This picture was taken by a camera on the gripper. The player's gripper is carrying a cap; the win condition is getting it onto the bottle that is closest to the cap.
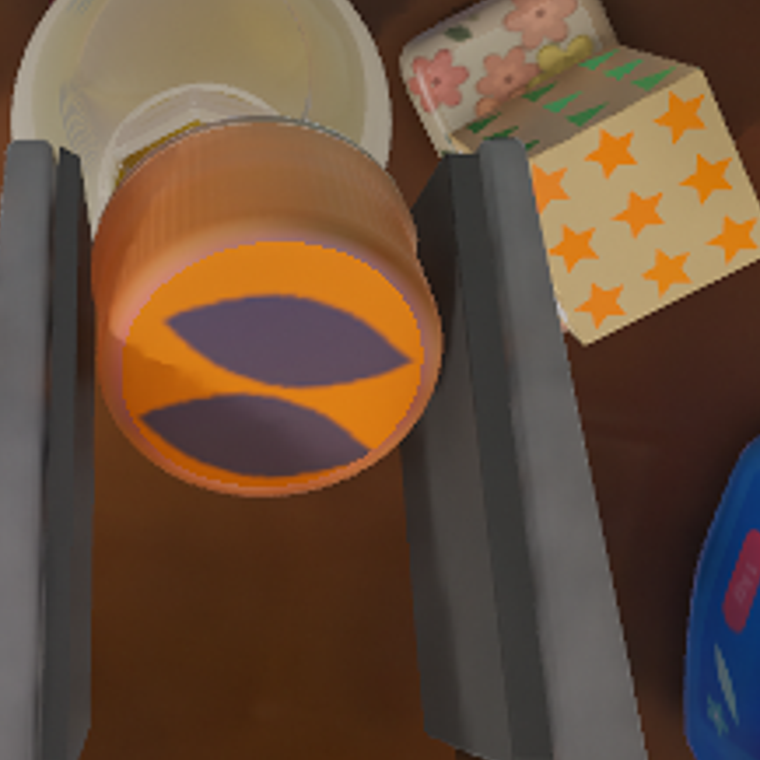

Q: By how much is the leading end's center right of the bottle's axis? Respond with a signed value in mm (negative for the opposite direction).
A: 4.6
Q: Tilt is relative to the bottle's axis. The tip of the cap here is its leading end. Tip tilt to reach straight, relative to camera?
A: 12° away from the camera.
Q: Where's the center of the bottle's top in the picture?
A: (205, 222)
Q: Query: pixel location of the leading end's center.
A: (252, 261)
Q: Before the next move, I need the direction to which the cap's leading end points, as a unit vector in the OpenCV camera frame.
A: [-0.01, -0.50, 0.87]
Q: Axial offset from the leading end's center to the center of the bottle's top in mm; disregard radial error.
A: 16.6 mm
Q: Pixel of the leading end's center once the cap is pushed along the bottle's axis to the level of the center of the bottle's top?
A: (243, 218)
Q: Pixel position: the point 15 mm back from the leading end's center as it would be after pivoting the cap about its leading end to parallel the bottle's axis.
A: (261, 313)
